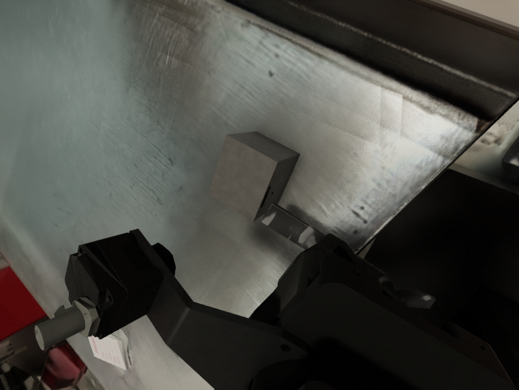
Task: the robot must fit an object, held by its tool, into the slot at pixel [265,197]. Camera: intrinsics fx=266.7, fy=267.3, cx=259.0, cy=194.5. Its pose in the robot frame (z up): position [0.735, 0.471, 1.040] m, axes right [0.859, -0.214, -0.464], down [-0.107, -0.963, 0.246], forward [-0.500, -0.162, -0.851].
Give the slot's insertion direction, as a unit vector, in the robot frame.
[-0.80, 0.60, 0.00]

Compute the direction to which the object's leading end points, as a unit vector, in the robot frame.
[-0.69, 0.68, 0.22]

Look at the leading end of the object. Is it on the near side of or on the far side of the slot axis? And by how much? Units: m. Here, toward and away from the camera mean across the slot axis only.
Unclear from this view: somewhere between 0.0140 m to the near side and 0.0030 m to the near side. A closer look or another angle would help.

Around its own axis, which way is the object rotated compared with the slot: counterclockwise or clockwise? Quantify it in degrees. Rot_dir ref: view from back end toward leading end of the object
0°

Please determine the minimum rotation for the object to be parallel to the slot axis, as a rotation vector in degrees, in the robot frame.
[-8, -10, 8]

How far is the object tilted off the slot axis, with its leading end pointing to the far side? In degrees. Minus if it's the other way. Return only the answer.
-15

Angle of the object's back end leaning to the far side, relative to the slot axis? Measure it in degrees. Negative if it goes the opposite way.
15

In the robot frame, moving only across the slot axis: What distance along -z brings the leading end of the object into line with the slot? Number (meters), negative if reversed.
0.0081

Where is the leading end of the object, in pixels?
[266, 211]

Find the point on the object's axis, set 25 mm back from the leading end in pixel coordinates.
[296, 230]

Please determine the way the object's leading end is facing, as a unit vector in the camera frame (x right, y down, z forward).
[-0.85, -0.53, 0.05]

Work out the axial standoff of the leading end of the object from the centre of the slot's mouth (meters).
0.0076

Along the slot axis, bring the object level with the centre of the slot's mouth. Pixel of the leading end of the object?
[257, 206]
